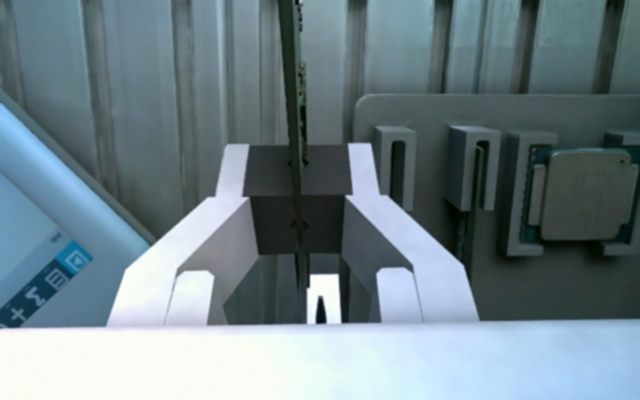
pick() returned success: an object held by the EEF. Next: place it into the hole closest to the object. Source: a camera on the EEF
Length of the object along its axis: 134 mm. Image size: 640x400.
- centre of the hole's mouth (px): [321, 333]
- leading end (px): [305, 284]
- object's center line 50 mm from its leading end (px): [301, 208]
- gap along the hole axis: 33.1 mm
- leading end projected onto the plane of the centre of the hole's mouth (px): [306, 330]
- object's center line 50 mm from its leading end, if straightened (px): [303, 180]
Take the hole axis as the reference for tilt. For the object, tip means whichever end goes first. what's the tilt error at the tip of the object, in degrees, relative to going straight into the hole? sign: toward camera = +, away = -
-11°
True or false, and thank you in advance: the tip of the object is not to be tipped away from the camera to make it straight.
True
